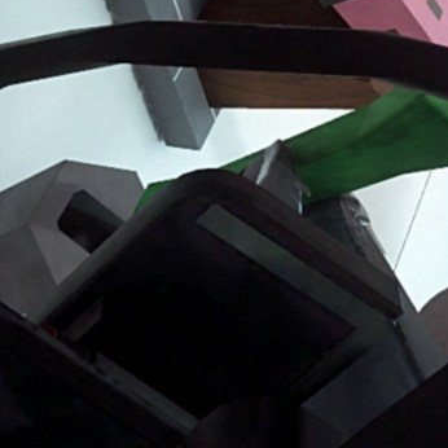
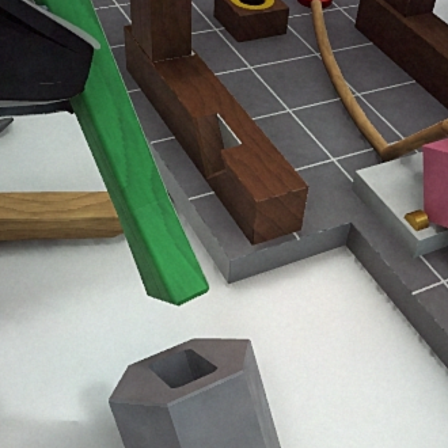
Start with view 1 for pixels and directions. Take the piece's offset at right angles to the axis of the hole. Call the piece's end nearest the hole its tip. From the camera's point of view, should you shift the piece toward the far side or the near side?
The near side
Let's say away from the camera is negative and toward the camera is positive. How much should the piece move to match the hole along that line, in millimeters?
+5.1 mm
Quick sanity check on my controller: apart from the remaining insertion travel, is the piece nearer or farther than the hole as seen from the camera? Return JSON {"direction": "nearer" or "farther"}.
{"direction": "farther"}
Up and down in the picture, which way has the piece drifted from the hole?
Down
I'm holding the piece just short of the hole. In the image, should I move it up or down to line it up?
up
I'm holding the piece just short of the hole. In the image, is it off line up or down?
down
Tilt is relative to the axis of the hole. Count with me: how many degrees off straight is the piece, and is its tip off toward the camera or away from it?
5 degrees, away from the camera.
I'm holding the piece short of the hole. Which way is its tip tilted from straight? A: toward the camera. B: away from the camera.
B
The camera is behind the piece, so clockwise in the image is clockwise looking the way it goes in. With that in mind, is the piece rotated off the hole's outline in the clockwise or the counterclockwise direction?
It's rotated off in the counterclockwise direction.
